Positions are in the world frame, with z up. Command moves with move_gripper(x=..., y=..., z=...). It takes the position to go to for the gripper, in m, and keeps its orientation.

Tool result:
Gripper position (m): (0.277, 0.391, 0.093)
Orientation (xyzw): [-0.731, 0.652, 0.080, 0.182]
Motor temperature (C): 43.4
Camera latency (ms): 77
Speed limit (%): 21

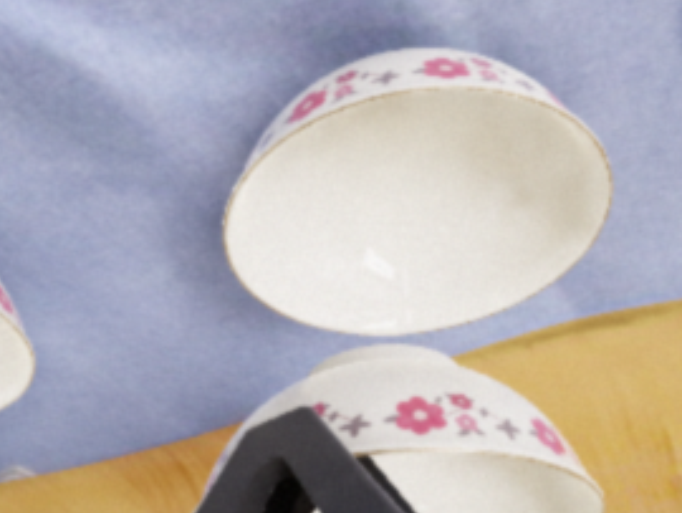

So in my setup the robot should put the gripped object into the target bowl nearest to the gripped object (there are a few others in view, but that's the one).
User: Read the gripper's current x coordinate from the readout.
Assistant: 0.277 m
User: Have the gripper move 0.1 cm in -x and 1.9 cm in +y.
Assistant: move_gripper(x=0.276, y=0.410, z=0.093)
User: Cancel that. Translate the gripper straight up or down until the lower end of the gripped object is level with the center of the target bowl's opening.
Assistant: move_gripper(x=0.277, y=0.391, z=0.063)
